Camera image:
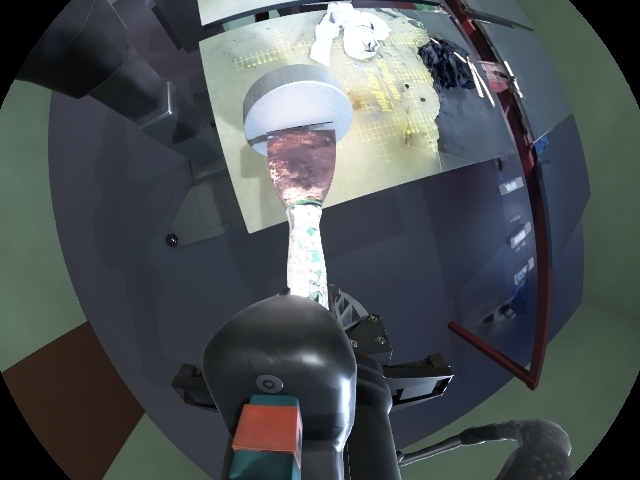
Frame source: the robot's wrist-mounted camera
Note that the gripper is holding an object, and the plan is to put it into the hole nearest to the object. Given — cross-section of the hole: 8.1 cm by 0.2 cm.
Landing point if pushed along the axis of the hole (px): (299, 126)
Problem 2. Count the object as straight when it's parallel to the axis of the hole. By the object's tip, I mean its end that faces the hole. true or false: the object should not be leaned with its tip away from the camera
true
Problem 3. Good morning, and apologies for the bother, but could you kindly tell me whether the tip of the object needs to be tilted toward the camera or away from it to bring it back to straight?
Toward
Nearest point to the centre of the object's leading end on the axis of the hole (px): (301, 130)
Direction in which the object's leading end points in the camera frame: [-0.07, -0.93, 0.35]
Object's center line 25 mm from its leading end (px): (301, 145)
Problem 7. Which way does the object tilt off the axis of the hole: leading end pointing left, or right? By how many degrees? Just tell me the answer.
9 deg right
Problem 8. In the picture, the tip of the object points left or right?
right
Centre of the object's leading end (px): (301, 130)
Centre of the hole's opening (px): (299, 126)
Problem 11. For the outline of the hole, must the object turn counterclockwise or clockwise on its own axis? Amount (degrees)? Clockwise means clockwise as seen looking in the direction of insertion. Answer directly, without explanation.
1 deg clockwise
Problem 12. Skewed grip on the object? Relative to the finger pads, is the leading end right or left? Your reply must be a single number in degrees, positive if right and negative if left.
0
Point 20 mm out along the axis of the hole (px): (303, 138)
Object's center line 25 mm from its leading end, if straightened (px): (305, 146)
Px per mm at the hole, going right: 0.8
